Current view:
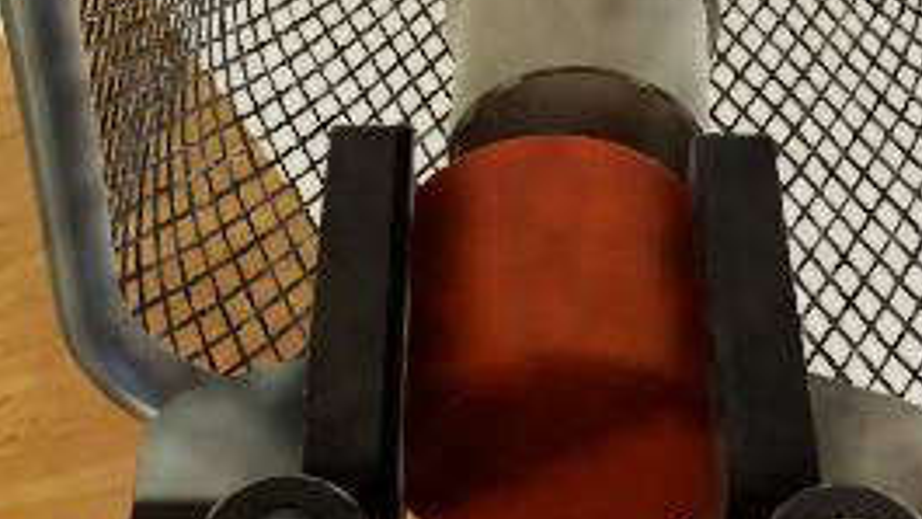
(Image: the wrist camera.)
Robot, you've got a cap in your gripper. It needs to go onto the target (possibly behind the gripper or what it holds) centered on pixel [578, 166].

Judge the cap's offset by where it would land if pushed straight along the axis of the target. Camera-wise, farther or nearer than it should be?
Farther
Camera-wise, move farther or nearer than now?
Nearer
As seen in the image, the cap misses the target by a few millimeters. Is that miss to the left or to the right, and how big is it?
To the left, 2 mm
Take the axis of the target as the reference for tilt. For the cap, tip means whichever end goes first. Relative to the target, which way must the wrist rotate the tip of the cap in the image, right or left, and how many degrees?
Right, 3 degrees
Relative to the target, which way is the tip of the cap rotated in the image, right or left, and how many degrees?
Left, 3 degrees
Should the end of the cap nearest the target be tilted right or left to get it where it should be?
right
